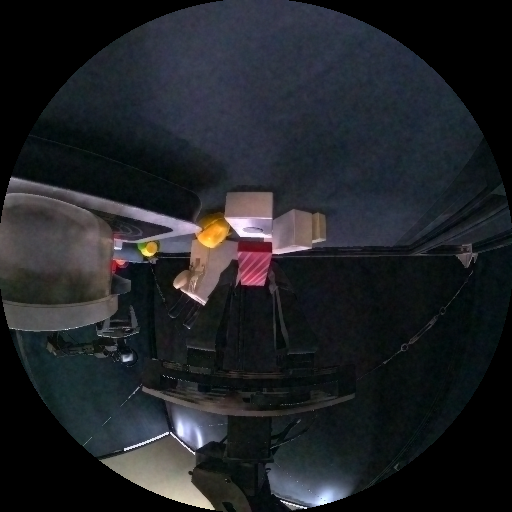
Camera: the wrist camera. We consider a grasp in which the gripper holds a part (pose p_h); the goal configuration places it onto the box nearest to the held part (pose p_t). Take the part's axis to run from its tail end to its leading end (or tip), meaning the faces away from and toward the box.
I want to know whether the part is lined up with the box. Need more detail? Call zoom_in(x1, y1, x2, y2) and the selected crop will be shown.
zoom_in(200, 200, 300, 300)
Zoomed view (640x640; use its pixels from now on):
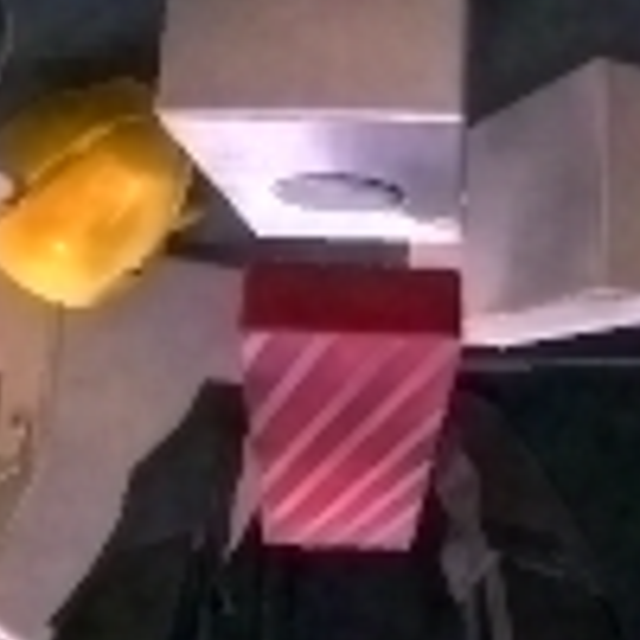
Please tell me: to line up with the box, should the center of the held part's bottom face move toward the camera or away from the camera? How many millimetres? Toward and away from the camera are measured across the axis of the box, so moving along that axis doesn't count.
Can't tell exactly from this view: somewhere between 10.0 mm toward and 6.0 mm away. I'd look again from closer, or from another side.
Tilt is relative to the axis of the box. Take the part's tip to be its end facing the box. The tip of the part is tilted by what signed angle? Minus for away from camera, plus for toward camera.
-22°
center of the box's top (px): [338, 198]
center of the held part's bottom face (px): [344, 403]
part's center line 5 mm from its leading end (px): [343, 435]
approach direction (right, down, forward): [0.05, -0.99, 0.09]
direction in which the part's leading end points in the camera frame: [0.02, -0.89, 0.46]
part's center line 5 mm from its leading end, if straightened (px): [343, 438]
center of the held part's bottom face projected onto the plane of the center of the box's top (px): [354, 203]
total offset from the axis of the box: 3.4 mm
